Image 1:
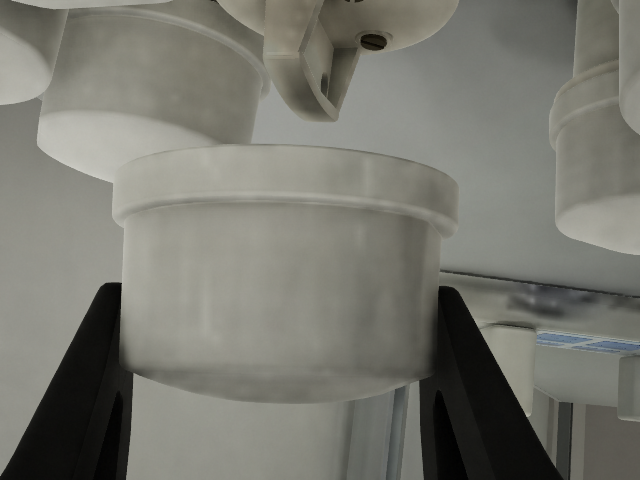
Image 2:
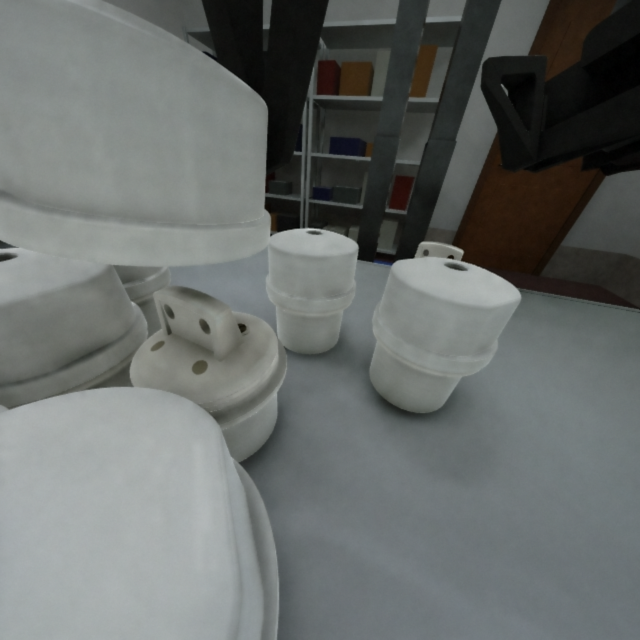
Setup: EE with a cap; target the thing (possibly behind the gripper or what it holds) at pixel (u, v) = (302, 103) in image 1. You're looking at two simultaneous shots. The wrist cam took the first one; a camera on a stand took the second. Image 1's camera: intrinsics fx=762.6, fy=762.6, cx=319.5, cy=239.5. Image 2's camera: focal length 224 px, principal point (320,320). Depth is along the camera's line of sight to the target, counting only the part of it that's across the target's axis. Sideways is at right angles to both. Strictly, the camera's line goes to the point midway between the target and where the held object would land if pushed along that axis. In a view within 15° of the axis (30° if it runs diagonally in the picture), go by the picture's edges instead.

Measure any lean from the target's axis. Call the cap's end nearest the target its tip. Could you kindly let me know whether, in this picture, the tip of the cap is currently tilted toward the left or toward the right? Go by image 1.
The tip is tilted toward the left.
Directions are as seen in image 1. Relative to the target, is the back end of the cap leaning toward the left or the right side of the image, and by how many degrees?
Toward the right side, 6 degrees
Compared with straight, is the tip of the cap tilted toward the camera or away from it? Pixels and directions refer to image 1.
The tip is tilted 5° toward the camera.
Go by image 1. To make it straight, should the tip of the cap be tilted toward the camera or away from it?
The tip should be tilted 5° away from the camera.
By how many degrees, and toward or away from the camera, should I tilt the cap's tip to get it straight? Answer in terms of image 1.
5 degrees, away from the camera.
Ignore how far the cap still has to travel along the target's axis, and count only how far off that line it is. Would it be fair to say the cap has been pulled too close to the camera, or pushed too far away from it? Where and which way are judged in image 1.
pulled
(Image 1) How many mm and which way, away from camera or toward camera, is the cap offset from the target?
5.7 mm toward the camera.
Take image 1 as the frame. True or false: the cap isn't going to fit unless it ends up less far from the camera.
False
